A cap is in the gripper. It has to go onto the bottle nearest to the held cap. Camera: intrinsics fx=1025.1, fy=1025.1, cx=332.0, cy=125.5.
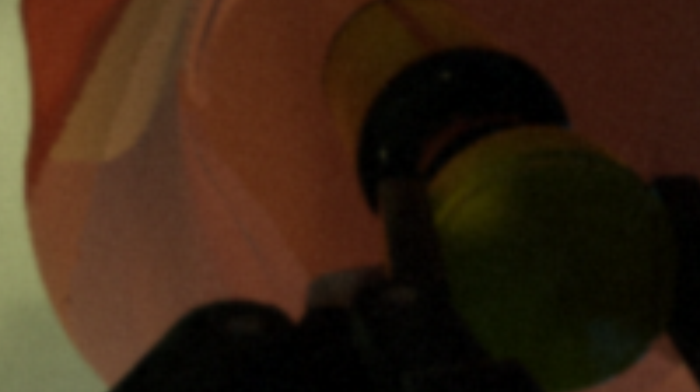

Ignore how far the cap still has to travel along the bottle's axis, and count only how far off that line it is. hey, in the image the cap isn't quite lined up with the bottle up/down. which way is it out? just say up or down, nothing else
up

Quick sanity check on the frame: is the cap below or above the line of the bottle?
Above

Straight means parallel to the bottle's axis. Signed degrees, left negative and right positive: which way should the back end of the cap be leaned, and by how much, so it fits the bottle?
+5°

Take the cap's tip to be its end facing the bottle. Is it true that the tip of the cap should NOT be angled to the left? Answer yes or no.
no
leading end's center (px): (532, 239)
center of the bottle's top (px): (498, 198)
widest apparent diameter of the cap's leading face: 242 px
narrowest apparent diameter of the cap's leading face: 214 px
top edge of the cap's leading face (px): (540, 126)
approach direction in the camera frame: [-0.11, -0.29, 0.95]
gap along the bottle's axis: 34.8 mm
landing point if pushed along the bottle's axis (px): (480, 170)
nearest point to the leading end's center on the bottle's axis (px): (552, 272)
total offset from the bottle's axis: 7.2 mm
